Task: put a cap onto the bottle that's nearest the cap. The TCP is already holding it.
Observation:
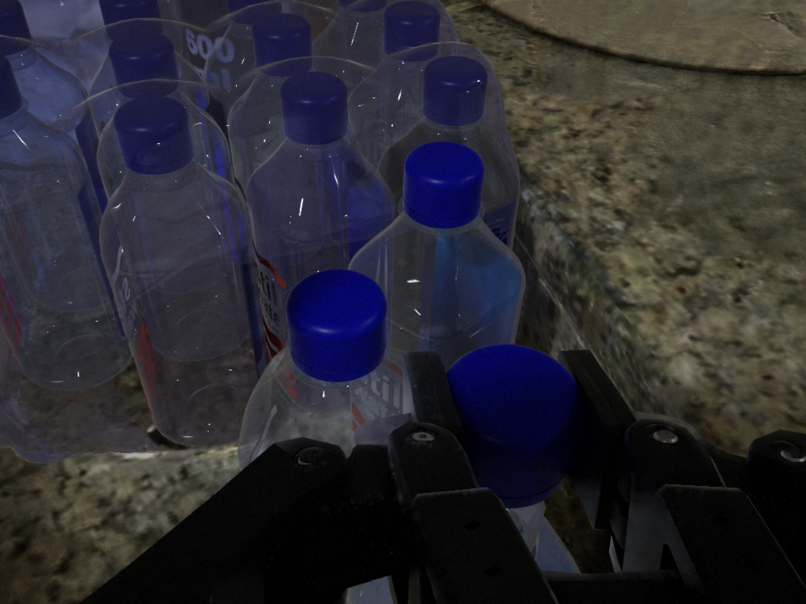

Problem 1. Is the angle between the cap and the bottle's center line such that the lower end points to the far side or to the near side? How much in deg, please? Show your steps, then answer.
Lower end at (501, 450)
20 mm back along its center line: (513, 390)
If it were straight, that would be at (513, 390)
The difference has a component of 0.2 px to the near side
At about 3.77 px/mm, that's 0.2 / 3.77 = 0.1 mm
Its back end leans asin(0.1 / 20) = 0° that way
So: 0 degrees
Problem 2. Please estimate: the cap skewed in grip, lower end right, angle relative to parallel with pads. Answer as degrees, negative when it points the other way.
1
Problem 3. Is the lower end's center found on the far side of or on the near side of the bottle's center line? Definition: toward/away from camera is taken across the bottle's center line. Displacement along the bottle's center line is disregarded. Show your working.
Lower end at (501, 450), bottle at (492, 496)
Gap along the axis ≈ 13.3 mm
Pushed straight on, it lands at (494, 484)
Its miss has a component of 12.2 px to the far side
Scale that way ≈ 3.72 px/mm
Offset = 12.2 / 3.72 = 3.3 mm
So: far side
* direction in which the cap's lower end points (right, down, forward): [-0.03, 0.73, 0.68]
